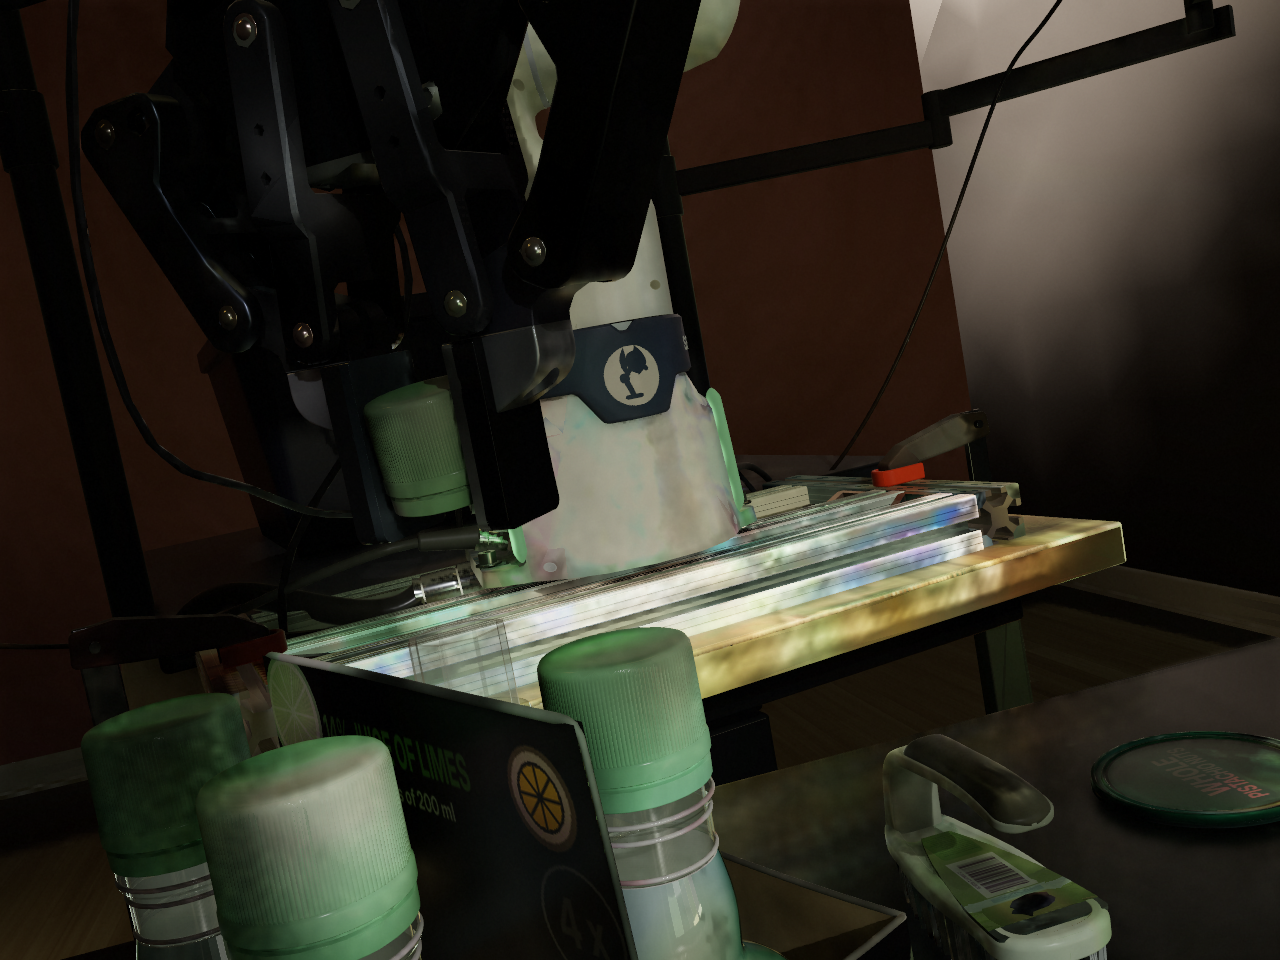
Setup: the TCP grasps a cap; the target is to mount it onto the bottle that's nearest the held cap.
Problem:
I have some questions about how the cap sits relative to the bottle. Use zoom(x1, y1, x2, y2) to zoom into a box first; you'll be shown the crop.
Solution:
zoom(300, 370, 680, 750)
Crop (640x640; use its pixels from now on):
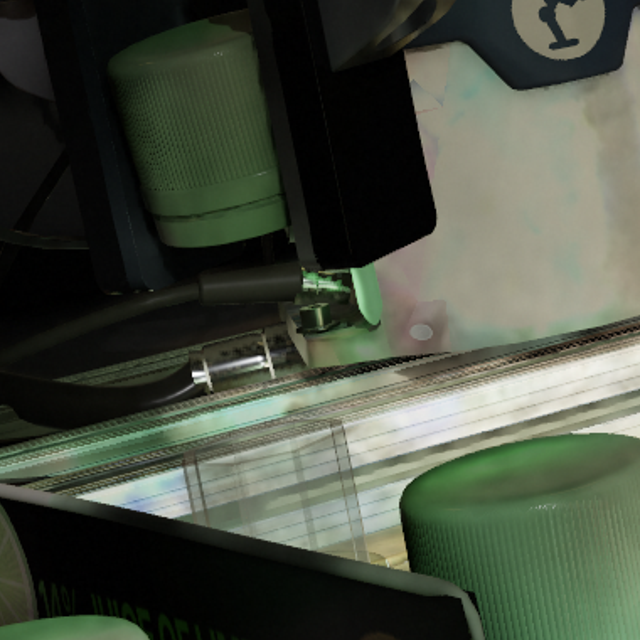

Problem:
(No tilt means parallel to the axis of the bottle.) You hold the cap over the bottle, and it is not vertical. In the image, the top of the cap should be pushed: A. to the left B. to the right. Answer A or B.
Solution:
B

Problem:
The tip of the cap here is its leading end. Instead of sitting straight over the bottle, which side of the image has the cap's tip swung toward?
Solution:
Right

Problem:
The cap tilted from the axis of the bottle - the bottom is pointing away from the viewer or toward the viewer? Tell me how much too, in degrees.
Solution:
9 deg away

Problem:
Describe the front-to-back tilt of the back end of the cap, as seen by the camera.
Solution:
Leaning toward the camera

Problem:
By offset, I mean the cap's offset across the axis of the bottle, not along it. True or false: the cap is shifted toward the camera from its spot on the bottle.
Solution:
False
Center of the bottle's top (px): (263, 441)
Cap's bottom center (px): (259, 209)
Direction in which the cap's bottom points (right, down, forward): [0.24, 0.93, 0.27]
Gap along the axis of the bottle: 27 mm
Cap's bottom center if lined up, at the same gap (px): (219, 223)
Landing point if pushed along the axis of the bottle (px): (301, 420)
